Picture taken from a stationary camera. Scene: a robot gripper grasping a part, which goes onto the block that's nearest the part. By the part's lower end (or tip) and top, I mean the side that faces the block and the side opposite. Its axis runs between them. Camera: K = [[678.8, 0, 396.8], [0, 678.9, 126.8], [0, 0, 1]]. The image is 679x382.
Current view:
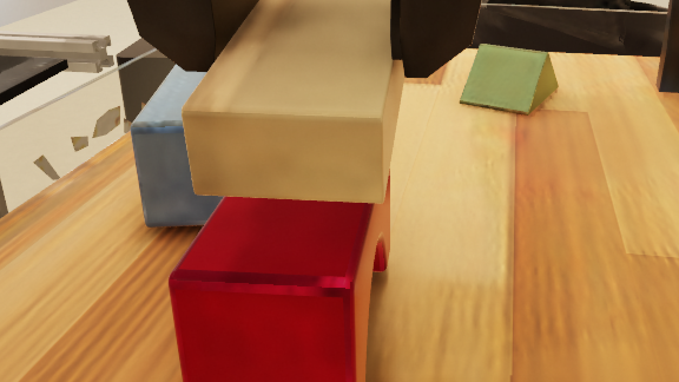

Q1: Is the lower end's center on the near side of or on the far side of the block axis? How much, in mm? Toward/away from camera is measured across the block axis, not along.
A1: near side, 8 mm
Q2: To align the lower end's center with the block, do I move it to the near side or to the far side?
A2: far side
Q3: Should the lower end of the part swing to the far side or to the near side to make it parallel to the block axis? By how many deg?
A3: near side, 9.6 degrees
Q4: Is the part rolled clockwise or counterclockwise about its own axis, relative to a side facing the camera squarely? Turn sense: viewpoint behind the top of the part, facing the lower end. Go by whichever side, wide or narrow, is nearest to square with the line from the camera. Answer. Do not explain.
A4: clockwise
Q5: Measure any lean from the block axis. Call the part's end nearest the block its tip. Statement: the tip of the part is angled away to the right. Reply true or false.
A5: true
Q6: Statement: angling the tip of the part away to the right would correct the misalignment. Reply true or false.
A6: false
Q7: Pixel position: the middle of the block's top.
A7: (300, 189)
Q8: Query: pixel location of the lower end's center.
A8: (327, 94)
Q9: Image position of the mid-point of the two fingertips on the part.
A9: (319, 55)
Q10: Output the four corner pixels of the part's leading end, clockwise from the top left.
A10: (291, 23), (413, 26), (383, 206), (194, 197)
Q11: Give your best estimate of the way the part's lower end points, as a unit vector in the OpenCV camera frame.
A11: [0.01, 0.85, 0.52]
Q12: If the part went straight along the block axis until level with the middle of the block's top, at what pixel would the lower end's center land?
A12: (331, 207)
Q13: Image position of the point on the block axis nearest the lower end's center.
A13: (294, 81)
